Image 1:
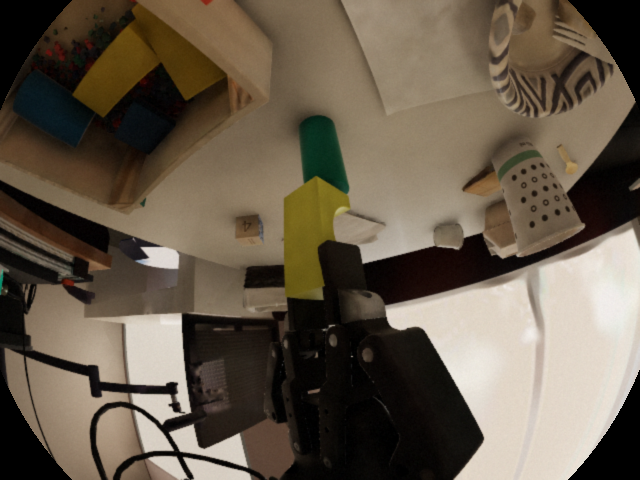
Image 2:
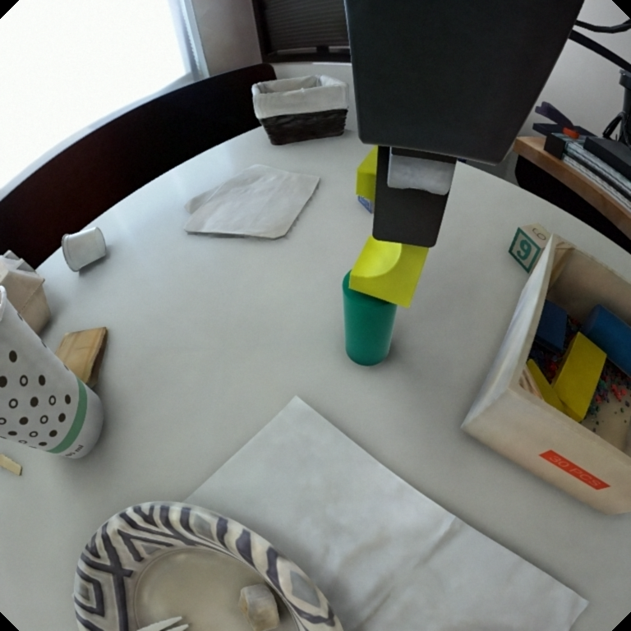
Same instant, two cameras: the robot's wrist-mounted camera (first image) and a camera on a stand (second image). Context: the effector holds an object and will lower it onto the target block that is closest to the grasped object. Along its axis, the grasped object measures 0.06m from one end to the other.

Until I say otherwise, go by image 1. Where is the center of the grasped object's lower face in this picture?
(316, 196)

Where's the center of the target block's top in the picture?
(327, 192)

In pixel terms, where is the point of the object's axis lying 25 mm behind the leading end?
(319, 232)

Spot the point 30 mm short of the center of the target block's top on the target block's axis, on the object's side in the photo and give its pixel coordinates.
(334, 236)

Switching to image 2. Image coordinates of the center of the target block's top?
(371, 283)

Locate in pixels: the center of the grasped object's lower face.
(387, 276)

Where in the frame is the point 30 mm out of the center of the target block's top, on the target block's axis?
(373, 234)

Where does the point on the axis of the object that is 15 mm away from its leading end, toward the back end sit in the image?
(391, 254)

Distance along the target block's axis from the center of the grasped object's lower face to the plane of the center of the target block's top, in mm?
3 mm

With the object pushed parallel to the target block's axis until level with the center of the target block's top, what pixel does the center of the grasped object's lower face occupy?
(386, 281)

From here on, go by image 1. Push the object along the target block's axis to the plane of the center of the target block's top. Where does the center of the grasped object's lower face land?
(315, 192)

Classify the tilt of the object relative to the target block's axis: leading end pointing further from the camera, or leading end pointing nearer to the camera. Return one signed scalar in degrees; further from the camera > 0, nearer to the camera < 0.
4.2

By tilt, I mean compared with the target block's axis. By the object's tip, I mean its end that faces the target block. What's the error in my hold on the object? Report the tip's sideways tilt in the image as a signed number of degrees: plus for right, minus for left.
2.2°

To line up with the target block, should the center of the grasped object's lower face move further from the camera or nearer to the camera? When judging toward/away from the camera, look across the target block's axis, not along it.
Further

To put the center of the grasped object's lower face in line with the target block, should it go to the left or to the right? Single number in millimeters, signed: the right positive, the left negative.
7

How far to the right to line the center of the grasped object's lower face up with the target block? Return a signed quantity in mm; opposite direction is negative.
7

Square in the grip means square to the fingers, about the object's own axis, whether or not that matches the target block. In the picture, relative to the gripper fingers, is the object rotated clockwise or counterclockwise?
It's rotated clockwise.

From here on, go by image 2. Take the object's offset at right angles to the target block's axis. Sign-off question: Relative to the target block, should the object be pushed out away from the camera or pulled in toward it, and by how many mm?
In toward the camera, 2 mm

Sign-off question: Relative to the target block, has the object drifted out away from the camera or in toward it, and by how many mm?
Out away from the camera, 2 mm
